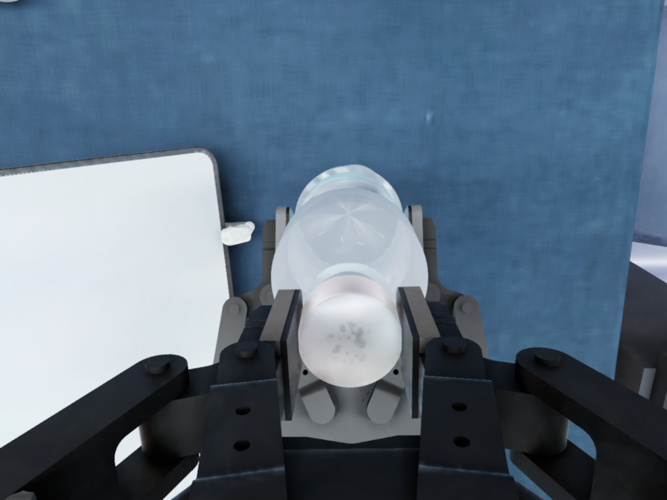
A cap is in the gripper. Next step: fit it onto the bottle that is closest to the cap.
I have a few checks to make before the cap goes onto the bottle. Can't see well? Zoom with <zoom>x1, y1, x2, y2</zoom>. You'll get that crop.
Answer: <zoom>240, 230, 430, 420</zoom>
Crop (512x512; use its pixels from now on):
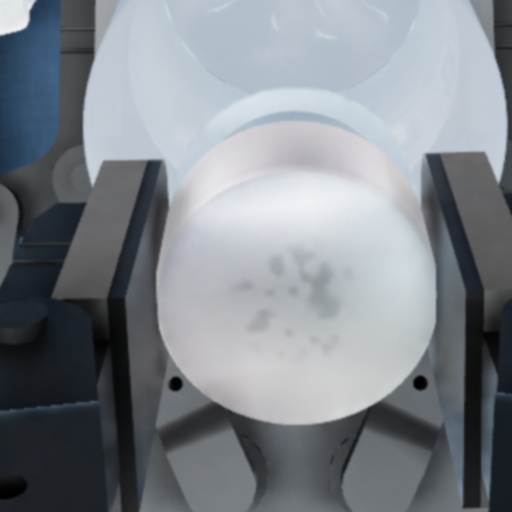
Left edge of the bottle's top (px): (172, 205)
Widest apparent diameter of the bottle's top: 245 px
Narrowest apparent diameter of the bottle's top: 224 px
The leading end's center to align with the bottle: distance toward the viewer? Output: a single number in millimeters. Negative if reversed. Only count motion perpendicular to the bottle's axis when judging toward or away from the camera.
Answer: -3
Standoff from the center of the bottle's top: 18 mm
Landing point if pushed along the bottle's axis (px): (294, 183)
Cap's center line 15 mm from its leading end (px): (296, 303)
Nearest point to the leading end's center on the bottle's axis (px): (295, 266)
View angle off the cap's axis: 24 degrees
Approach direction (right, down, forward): [0.03, -0.30, 0.96]
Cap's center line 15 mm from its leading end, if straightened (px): (295, 304)
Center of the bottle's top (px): (294, 204)
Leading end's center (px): (294, 243)
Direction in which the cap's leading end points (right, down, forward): [0.02, -0.29, 0.96]
